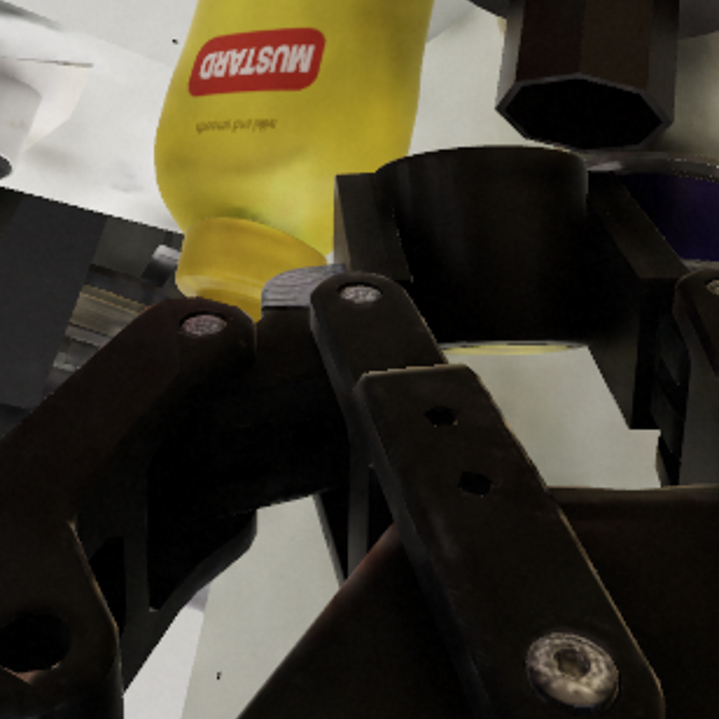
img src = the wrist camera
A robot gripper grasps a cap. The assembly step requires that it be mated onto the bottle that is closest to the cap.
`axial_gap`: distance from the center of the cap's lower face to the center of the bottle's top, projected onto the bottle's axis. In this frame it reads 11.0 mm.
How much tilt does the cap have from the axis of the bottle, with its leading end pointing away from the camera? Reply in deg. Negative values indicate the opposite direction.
-11
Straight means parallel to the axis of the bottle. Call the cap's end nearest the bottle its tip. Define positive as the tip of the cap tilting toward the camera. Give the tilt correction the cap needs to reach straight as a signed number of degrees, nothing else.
-11
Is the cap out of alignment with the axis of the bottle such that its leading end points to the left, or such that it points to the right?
left
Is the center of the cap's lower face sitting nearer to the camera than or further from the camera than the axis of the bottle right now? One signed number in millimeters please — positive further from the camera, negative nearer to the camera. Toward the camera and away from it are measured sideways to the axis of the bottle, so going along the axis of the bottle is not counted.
1.2
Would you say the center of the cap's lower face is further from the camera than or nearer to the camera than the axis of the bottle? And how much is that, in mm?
1.2 mm further
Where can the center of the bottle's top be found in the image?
[581, 116]
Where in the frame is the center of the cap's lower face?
[478, 170]
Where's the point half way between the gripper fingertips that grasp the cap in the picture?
[470, 231]
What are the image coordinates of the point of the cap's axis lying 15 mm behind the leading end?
[486, 270]
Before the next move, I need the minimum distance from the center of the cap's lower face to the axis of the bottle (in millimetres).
14.4
